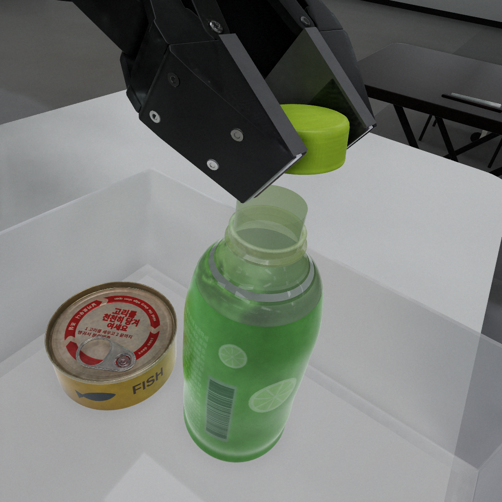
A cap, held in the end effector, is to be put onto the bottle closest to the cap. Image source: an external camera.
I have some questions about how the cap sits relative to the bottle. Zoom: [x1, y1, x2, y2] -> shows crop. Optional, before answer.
[190, 80, 400, 290]
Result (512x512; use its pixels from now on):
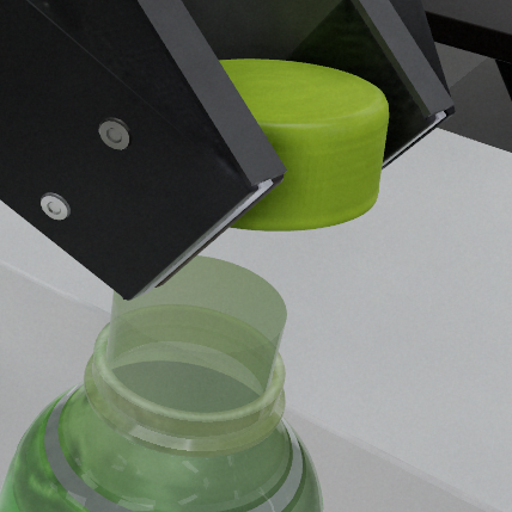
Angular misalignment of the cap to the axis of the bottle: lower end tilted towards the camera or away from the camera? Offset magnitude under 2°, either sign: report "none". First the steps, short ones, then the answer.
Lower end at (259, 184)
10 mm back along its center line: (266, 106)
If it were straight, that would be at (275, 109)
The difference has a component of 2.5 px away from the camera
At about 3.09 px/mm, that's 2.5 / 3.09 = 0.8 mm
Its tail end leans asin(0.8 / 10) = 5° that way, so its lower end points towards the camera
=> Towards
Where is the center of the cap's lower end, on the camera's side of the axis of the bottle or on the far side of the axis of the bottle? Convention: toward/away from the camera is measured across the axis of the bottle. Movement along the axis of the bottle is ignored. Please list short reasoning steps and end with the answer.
Lower end at (259, 184), bottle at (200, 300)
Gap along the axis ≈ 21.3 mm
Pushed straight on, it lands at (231, 319)
Its miss has a component of 13.1 px towards the camera
Scale that way ≈ 3.78 px/mm
Offset = 13.1 / 3.78 = 3.5 mm
=> Camera's side
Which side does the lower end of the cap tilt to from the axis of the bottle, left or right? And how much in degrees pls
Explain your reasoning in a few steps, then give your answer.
Lower end at (259, 184)
10 mm back along its center line: (266, 106)
If it were straight, that would be at (275, 109)
The difference has a component of 8.8 px left
At about 8.18 px/mm, that's 8.8 / 8.18 = 1.1 mm
Its tail end leans asin(1.1 / 10) = 6° that way, so its lower end points right
=> Right, 6°
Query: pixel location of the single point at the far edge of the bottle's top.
(209, 256)
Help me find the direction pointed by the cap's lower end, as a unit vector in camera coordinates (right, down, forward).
[-0.02, 0.82, 0.57]
